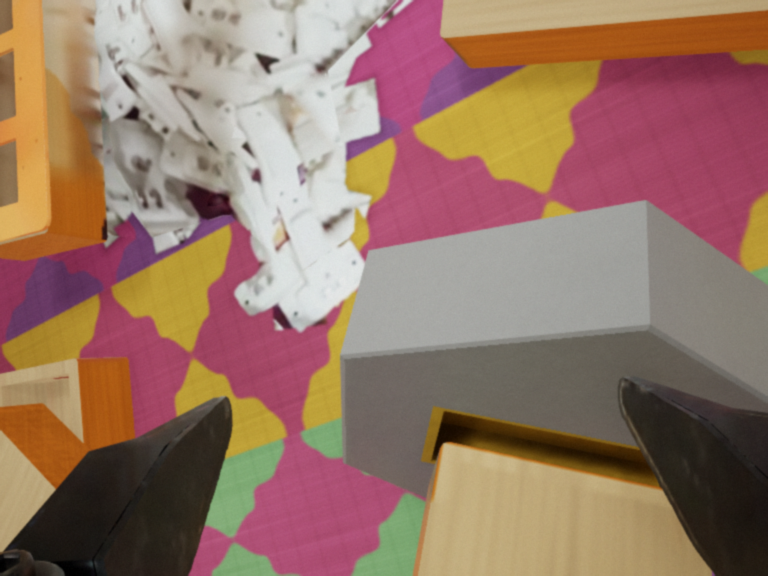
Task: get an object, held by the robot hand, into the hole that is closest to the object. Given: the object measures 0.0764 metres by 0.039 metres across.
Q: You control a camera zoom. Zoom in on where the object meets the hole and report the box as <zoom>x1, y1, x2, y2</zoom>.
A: <zoom>308, 116, 768, 576</zoom>
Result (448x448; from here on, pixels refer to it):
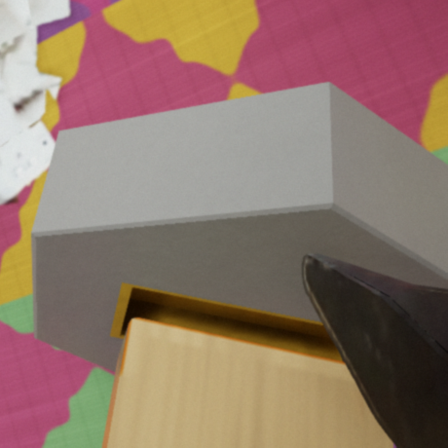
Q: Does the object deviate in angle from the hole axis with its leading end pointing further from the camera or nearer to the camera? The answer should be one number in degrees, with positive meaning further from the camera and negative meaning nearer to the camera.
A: -3
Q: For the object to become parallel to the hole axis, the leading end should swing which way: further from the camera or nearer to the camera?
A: further
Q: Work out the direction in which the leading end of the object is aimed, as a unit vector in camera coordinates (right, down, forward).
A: [0.21, -0.83, 0.52]
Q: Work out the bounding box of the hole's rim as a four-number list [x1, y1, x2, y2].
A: [119, 287, 392, 382]
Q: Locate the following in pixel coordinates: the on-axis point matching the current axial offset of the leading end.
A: (242, 362)
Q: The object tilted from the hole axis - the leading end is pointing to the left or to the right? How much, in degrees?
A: right, 1 degree
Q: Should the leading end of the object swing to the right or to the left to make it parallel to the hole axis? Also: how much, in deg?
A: left, 1 degree
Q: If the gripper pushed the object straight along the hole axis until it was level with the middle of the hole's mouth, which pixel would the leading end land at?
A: (243, 336)
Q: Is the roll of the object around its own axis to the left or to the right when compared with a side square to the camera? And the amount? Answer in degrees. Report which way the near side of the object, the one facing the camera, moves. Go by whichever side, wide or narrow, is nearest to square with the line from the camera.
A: right, 12 degrees
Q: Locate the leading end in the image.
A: (242, 361)
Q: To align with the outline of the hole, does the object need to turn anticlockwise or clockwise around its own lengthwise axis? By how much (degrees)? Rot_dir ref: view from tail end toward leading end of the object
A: 0 degrees
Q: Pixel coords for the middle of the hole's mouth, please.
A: (243, 337)
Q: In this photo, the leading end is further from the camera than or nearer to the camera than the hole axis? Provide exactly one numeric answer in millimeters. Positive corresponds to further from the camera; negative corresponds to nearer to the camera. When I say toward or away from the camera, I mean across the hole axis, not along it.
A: -0.7
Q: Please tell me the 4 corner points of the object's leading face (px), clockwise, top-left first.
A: (131, 315), (389, 371), (339, 401), (119, 353)
